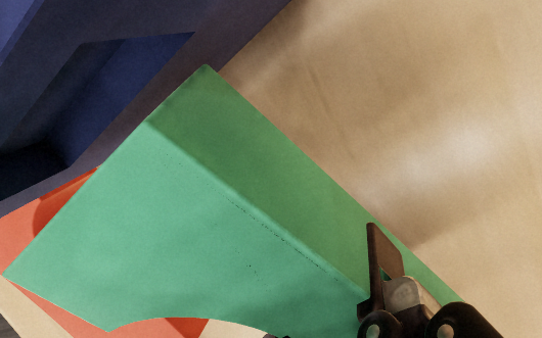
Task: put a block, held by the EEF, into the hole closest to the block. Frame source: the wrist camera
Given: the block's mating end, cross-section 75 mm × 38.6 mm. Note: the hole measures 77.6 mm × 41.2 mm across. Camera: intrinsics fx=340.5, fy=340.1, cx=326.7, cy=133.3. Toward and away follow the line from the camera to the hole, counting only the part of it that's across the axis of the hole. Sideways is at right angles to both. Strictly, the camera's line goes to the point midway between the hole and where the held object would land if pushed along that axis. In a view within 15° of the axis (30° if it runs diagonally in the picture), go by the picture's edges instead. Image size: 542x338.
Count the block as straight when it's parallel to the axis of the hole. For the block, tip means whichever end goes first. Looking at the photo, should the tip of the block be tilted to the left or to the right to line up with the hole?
To the right.
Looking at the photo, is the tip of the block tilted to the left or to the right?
To the left.
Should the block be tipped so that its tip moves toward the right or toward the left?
Its tip should move toward the right.
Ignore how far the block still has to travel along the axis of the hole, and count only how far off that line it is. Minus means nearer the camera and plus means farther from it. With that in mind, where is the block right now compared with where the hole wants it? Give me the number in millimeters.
+1.8 mm
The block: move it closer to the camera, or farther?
Closer
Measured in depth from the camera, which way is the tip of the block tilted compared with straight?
Toward the camera
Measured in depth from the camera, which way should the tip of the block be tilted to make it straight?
Away from the camera
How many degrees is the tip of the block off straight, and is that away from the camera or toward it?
8°, toward the camera
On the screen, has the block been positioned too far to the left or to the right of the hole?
It has been positioned too far to the left.
